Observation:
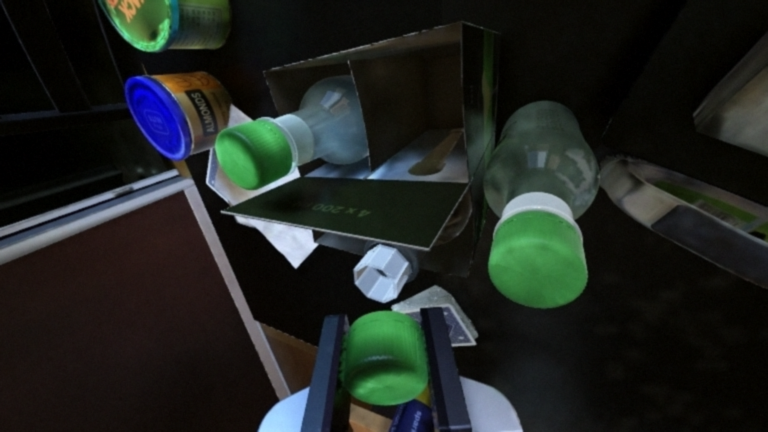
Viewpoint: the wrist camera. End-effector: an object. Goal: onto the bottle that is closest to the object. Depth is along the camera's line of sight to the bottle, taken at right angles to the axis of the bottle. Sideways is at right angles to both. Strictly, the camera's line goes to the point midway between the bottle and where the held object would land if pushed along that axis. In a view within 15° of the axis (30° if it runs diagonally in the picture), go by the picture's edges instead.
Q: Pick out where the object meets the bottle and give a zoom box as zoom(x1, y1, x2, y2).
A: zoom(300, 232, 500, 432)
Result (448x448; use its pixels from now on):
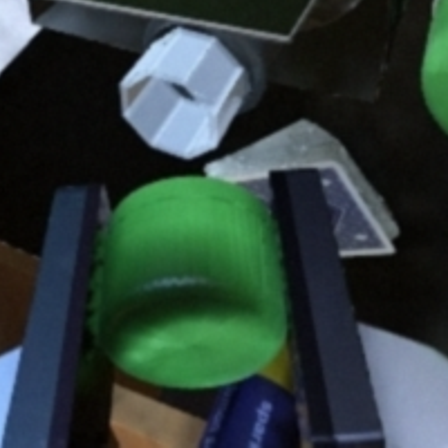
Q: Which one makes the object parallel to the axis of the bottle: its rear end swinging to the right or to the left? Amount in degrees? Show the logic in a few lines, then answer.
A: Leading end at [191, 232]
10 mm back along its center line: [192, 294]
If it were straight, that would be at [161, 287]
The difference has a component of 29.5 px to the right
At about 7.24 px/mm, that's 29.5 / 7.24 = 4.1 mm
Its rear end leans asin(4.1 / 10) = 24° that way, so its leading end points to the left
So: 24° left
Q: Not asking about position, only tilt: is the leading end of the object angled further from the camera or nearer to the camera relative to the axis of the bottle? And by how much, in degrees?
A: 11° further
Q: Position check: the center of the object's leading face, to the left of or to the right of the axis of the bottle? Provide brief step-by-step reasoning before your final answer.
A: Leading end at [191, 232], bottle at [167, 115]
Gap along the axis ≈ 16.8 mm
Pushed straight on, it lands at [231, 155]
Its miss has a component of 76.4 px to the right
Scale that way ≈ 5.69 px/mm
Offset = 76.4 / 5.69 = 13.4 mm
So: right
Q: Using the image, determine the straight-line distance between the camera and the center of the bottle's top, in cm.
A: 11.6 cm
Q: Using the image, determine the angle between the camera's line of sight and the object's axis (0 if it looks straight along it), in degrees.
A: 54
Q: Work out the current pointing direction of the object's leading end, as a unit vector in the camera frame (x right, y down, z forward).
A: [-0.01, -0.51, 0.86]
